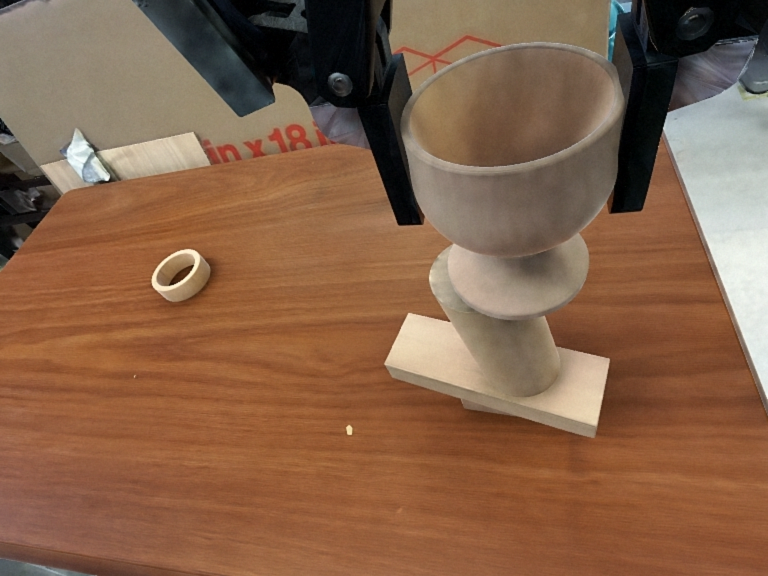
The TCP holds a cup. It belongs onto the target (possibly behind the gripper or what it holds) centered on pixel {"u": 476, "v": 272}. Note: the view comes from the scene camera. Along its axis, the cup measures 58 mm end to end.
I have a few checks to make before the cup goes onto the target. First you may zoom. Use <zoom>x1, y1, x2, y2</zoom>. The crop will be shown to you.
<zoom>440, 90, 750, 400</zoom>
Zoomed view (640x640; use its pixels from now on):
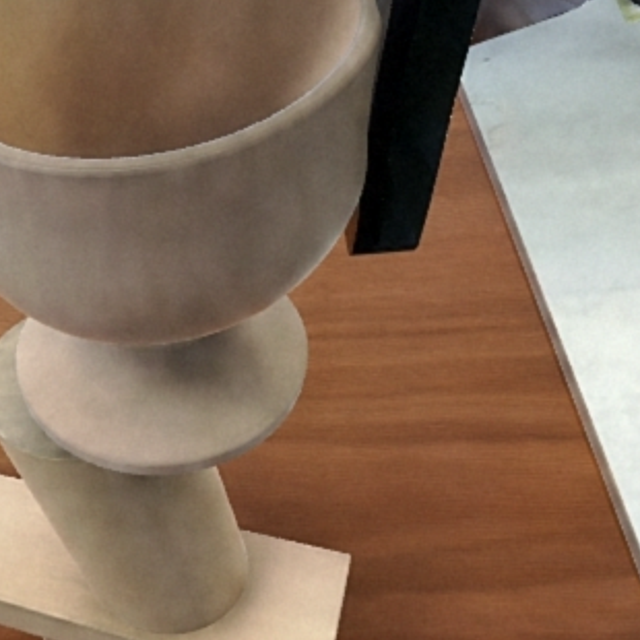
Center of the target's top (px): (75, 376)
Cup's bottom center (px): (156, 363)
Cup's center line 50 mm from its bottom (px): (139, 82)
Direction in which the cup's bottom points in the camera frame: [0.26, 0.58, 0.77]
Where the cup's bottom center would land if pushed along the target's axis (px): (156, 370)

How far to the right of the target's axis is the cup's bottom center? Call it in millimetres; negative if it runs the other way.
12

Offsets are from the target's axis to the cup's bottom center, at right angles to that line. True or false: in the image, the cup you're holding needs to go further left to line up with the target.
True

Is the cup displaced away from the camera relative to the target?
No
